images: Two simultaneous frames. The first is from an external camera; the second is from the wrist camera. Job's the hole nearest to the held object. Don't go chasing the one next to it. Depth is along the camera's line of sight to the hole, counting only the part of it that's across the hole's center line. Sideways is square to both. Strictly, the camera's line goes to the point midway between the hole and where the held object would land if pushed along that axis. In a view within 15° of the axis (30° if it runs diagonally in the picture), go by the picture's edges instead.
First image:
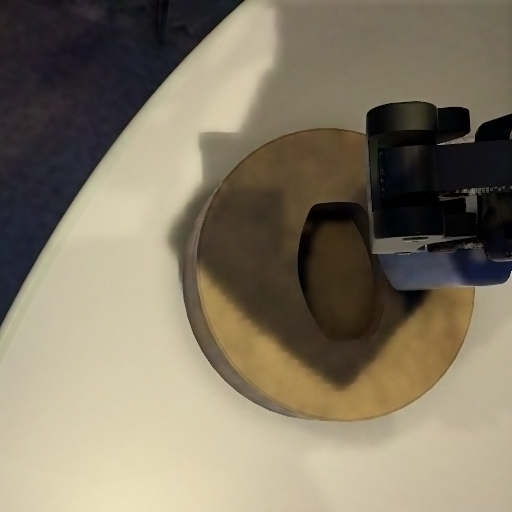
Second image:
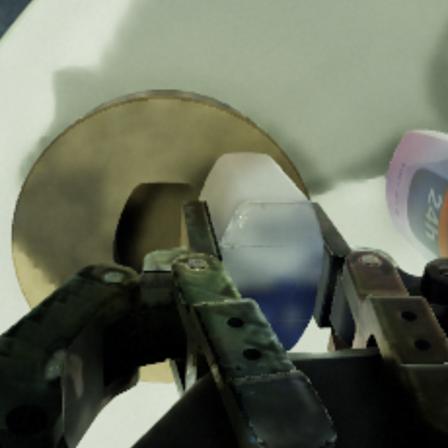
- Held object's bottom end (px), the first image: (408, 226)
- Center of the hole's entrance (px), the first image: (343, 269)
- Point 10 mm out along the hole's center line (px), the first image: (354, 264)
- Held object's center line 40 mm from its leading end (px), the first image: (475, 212)
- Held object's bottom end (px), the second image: (240, 220)
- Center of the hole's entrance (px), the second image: (163, 253)
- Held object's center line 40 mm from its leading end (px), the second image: (267, 282)
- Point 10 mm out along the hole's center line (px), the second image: (163, 264)
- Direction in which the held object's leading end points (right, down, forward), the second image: [-0.02, -0.35, 0.94]
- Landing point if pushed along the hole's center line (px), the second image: (238, 215)
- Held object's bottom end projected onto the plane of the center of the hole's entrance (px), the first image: (402, 229)
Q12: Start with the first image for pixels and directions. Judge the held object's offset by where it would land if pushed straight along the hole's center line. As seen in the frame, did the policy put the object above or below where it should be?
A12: Above
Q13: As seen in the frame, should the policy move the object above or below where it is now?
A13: Below
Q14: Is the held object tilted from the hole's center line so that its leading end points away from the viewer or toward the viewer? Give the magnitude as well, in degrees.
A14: Toward, 1°
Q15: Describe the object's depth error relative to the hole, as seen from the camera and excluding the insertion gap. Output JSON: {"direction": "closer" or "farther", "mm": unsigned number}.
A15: {"direction": "farther", "mm": 27.6}
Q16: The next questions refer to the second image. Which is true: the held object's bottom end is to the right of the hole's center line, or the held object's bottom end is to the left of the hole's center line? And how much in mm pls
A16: Right, 26.7 mm
